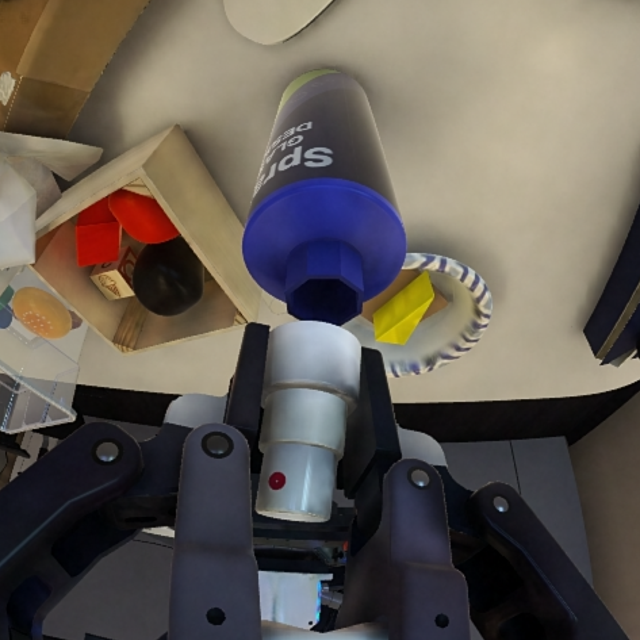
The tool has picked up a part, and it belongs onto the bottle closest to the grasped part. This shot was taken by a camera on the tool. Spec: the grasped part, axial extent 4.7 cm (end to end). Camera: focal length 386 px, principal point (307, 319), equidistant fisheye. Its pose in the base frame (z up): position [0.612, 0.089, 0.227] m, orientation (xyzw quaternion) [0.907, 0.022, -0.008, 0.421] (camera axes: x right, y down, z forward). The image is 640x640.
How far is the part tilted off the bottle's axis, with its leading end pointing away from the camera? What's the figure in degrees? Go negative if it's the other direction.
-5

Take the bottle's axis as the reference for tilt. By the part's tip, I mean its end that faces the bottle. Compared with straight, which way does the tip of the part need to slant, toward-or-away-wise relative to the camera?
Away from the camera

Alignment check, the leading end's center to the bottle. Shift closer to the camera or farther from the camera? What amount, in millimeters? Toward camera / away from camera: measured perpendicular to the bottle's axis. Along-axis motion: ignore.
11.4 mm closer

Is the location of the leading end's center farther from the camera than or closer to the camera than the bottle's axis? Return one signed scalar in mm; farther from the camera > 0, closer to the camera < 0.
11.4

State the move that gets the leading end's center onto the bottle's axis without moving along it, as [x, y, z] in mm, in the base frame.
[2.5, 11.5, 0.0]

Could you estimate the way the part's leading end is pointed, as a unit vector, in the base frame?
[0.06, 0.09, -0.99]

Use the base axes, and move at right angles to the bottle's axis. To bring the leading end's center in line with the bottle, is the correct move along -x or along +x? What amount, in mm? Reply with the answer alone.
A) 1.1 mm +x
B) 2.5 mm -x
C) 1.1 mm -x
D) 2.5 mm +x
D

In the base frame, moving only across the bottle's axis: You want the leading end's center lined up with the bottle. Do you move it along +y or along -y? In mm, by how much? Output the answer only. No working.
11.5 mm +y

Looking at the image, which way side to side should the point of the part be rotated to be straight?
Left

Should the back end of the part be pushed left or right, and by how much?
Right, 4°

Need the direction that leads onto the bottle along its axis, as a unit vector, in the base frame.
[0.00, 0.00, -1.00]

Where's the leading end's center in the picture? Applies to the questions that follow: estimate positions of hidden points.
(312, 347)

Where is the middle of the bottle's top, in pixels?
(324, 303)

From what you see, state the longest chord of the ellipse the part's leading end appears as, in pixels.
97

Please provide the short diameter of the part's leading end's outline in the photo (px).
51

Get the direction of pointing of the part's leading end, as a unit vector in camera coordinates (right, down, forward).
[0.10, -0.81, 0.58]

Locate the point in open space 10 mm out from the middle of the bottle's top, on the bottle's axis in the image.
(324, 332)

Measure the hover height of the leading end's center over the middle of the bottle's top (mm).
6.7

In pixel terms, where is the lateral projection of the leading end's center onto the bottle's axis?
(324, 322)

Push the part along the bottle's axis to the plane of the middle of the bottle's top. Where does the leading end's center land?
(313, 329)
